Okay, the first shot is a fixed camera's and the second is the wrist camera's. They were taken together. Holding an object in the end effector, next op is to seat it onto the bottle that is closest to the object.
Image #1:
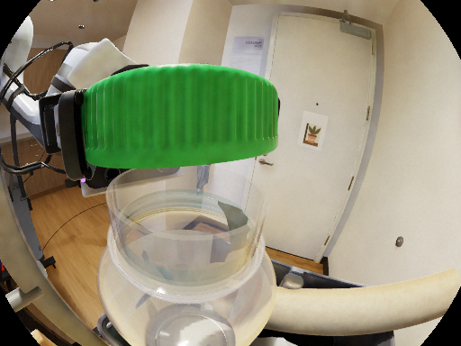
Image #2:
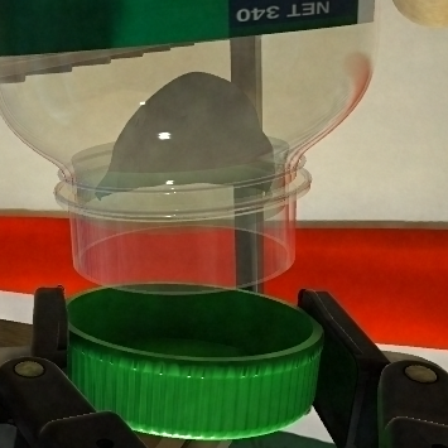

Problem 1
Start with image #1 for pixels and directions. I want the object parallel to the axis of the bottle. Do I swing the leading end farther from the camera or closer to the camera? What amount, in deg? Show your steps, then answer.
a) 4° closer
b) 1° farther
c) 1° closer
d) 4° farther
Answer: If it were straight, the object would be seen about 79° from end-on
It's seen about 83° from end-on
Its back end leans 83 - 79 = 4° farther from the camera, so its leading end points closer to the camera
Answer: d
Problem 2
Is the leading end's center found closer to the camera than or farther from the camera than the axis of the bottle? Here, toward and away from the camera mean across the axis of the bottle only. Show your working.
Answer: Image #1: leading end at (181, 142), bottle at (188, 185)
Image #2: leading end at (184, 314), bottle at (180, 255)
Let g be the gap along the axis, d the offset away from image #1's camera, and s the offset to the right in image #1
s ≈ -3.3 mm
In image #1 it looks 13.2 mm out along the axis: 0.91 g + 0.41 d + 0.01 s = 13.2
In image #2 it looks 0.4 mm across the axis (right is positive): 0.54 d + 0.84 s = 0.4
Solving: g = 11.9 mm, d = 5.9 mm
Answer: Farther
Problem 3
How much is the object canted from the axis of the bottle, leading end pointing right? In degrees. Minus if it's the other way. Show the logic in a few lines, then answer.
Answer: Leading end at (181, 142)
10 mm back along its center line: (180, 111)
If it were straight, that would be at (184, 111)
The difference has a component of 4.5 px left
At about 3.19 px/mm, that's 4.5 / 3.19 = 1.4 mm
Its back end leans asin(1.4 / 10) = 8° that way, so its leading end points right
Answer: 8
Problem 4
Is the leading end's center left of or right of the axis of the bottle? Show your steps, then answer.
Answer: Leading end at (181, 142), bottle at (188, 185)
Gap along the axis ≈ 11.9 mm
Pushed straight on, it lands at (178, 177)
Its miss has a component of 10.1 px left
Scale that way ≈ 3.07 px/mm
Offset = 10.1 / 3.07 = 3.3 mm
Answer: Left
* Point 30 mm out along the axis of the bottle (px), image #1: (199, 84)
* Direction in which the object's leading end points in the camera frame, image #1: [-0.01, 0.95, 0.30]
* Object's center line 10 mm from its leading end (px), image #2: (182, 355)
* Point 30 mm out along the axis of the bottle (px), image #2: (185, 371)
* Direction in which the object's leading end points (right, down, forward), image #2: [0.01, -0.98, -0.21]
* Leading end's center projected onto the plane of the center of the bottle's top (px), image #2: (182, 265)
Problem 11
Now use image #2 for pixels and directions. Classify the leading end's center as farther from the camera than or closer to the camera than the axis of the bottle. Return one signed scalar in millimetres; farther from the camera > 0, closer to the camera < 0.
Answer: -6.7
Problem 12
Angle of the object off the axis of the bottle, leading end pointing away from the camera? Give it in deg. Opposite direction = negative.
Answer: 7
